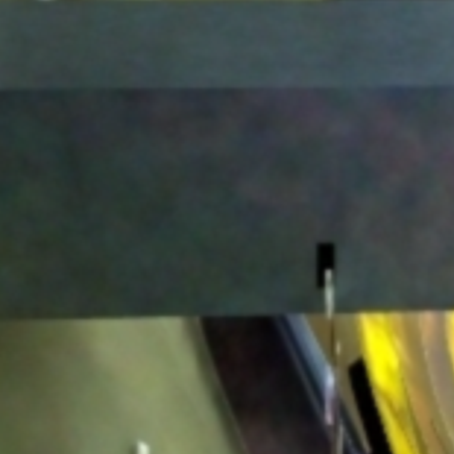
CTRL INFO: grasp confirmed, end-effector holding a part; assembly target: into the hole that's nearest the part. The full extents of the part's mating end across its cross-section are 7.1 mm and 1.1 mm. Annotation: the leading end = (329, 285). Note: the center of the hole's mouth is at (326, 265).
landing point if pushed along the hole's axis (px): (329, 283)
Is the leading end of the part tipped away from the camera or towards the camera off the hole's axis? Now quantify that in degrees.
3° away
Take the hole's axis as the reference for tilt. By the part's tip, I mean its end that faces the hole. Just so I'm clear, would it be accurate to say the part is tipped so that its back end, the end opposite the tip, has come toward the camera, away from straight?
Yes
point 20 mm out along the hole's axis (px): (327, 323)
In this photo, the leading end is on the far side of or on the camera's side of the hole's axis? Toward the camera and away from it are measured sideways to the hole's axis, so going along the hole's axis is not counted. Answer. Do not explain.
far side
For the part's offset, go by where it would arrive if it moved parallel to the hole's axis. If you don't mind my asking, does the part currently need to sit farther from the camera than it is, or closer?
closer
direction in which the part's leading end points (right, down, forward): [-0.07, -0.33, 0.94]
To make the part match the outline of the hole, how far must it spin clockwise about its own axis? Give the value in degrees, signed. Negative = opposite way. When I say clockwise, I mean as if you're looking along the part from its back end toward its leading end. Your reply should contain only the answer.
0
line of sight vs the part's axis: 28°
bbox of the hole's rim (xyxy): [317, 244, 334, 286]
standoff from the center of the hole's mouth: 0.9 mm
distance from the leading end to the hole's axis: 3.9 mm
